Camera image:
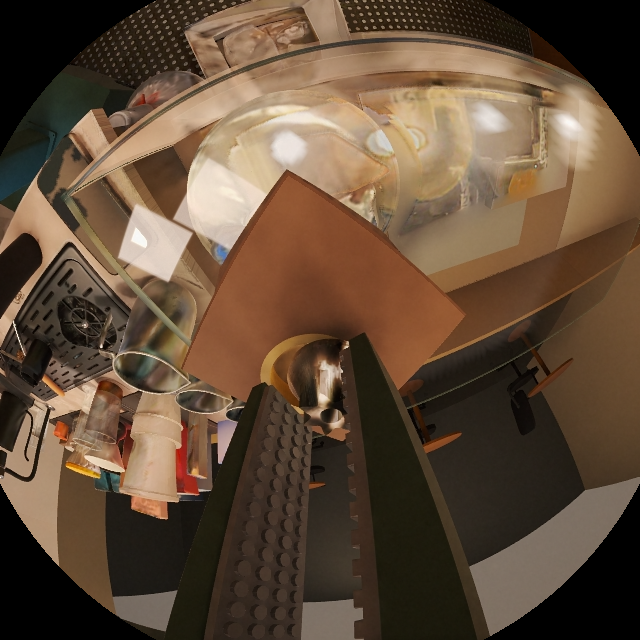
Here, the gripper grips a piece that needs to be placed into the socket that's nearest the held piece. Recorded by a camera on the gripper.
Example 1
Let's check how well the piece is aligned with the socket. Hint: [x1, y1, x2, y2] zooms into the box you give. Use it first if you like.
[160, 230, 400, 470]
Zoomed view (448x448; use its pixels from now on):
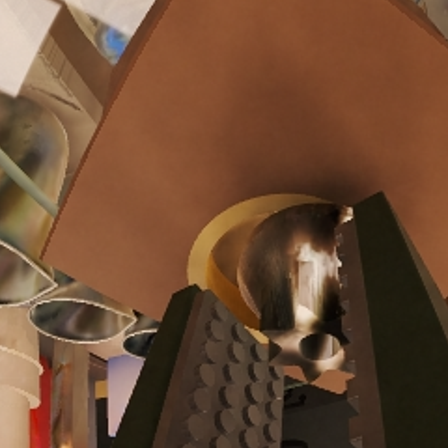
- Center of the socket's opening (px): (284, 278)
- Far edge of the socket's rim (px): (292, 332)
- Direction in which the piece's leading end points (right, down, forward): [0.02, -0.43, 0.90]

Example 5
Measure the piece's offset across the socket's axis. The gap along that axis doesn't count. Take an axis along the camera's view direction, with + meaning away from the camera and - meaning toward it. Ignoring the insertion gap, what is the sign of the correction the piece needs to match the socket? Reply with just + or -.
+

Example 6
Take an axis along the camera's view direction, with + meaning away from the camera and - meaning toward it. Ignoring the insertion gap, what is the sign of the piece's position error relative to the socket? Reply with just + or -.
-

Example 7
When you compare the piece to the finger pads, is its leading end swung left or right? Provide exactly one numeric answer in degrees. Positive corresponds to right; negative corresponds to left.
0
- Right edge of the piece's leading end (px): (395, 263)
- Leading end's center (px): (317, 270)
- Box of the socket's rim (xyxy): [205, 211, 362, 333]
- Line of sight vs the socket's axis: 39°

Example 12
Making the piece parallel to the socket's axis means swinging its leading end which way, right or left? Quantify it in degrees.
Left, 5°

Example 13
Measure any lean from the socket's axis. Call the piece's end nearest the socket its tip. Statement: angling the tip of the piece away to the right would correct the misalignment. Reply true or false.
false
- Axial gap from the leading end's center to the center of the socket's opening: 4.2 mm
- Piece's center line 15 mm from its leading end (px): (318, 332)
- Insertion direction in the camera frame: [-0.07, -0.43, 0.90]
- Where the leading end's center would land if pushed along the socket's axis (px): (315, 256)
